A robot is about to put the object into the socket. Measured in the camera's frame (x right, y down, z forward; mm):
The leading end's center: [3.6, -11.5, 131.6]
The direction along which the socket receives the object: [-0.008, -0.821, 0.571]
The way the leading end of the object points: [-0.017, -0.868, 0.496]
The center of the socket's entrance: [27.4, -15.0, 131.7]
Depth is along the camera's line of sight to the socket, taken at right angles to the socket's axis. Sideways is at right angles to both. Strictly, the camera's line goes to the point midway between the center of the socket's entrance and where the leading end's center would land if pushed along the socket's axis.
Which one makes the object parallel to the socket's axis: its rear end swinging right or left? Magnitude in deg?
0.3 deg right
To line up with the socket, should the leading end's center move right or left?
Right
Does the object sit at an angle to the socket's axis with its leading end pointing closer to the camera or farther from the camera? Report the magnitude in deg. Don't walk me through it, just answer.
5.1 deg closer
